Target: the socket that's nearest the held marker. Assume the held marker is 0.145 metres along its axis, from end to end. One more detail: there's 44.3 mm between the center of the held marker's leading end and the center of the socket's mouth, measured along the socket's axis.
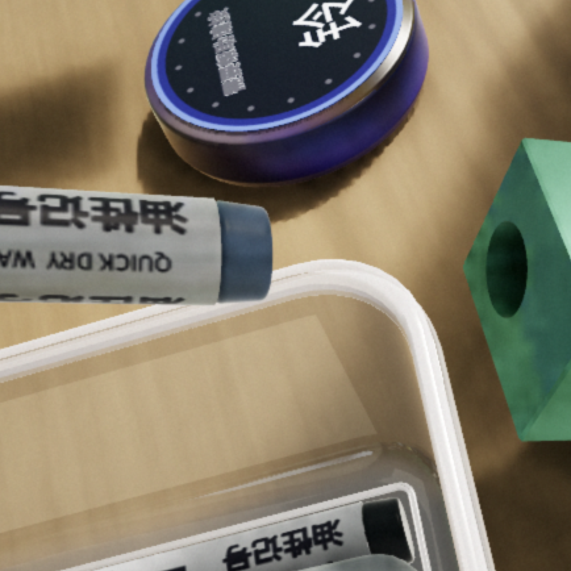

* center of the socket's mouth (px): [505, 269]
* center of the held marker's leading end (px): [264, 253]
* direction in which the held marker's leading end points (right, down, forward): [0.94, -0.01, 0.33]
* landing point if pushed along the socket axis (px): [516, 265]

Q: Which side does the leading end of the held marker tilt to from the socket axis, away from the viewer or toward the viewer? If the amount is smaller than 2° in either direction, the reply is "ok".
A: ok

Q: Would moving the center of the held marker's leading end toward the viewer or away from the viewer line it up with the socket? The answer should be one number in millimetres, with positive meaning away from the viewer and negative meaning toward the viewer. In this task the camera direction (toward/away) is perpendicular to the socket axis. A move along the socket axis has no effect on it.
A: 4.0

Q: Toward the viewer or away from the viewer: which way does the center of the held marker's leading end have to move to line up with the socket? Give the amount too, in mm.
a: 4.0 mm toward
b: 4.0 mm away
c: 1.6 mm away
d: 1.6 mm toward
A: b

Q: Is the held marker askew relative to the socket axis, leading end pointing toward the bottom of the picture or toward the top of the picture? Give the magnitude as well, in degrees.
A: up, 1°
